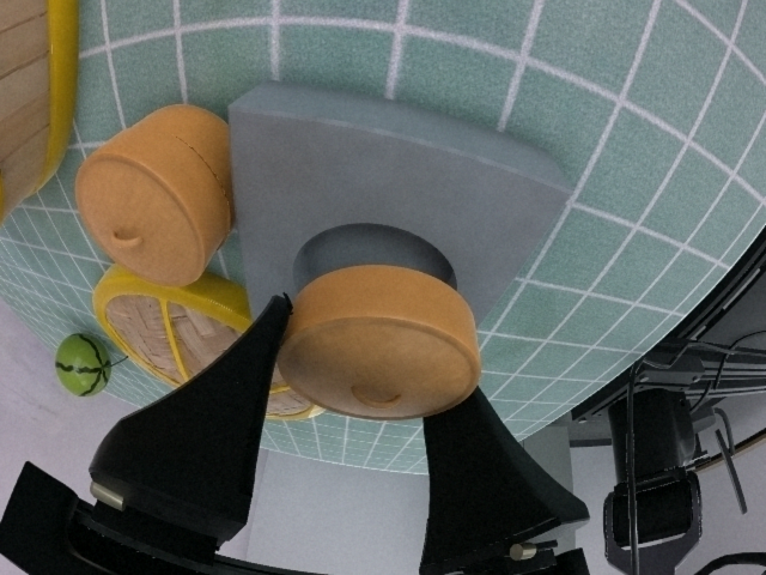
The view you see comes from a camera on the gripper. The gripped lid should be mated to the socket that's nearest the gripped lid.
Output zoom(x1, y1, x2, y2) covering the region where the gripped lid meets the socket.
zoom(120, 70, 520, 470)
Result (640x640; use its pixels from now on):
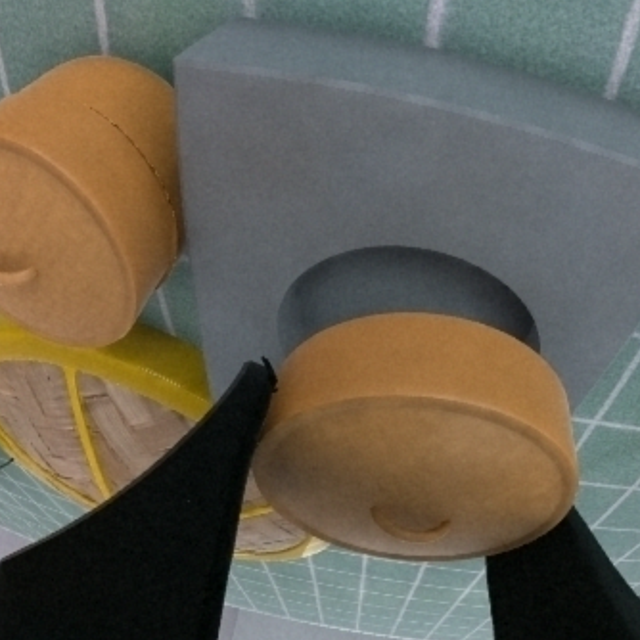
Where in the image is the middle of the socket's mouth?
(405, 352)
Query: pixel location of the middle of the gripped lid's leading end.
(418, 425)
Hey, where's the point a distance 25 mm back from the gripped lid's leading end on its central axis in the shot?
(410, 535)
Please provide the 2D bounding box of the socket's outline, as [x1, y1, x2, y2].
[276, 245, 539, 425]
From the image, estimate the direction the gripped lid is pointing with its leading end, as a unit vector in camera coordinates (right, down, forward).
[0.06, -0.70, 0.71]
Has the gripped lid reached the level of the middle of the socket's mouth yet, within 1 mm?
no
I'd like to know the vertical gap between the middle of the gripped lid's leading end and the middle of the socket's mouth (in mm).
21.5 mm
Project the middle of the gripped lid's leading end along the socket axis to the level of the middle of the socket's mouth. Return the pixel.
(428, 347)
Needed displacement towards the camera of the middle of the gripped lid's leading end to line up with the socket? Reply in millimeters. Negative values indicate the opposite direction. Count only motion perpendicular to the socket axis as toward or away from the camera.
-2.8
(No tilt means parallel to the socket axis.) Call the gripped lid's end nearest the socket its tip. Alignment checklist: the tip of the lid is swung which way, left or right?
left
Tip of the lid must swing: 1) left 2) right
2
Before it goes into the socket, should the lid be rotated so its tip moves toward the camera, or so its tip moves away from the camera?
It should be rotated so its tip moves toward the camera.
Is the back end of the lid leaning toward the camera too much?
Yes
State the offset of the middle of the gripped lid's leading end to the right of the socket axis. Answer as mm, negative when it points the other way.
5.2
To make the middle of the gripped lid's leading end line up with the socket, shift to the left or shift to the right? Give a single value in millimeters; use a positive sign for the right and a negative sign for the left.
-5.2
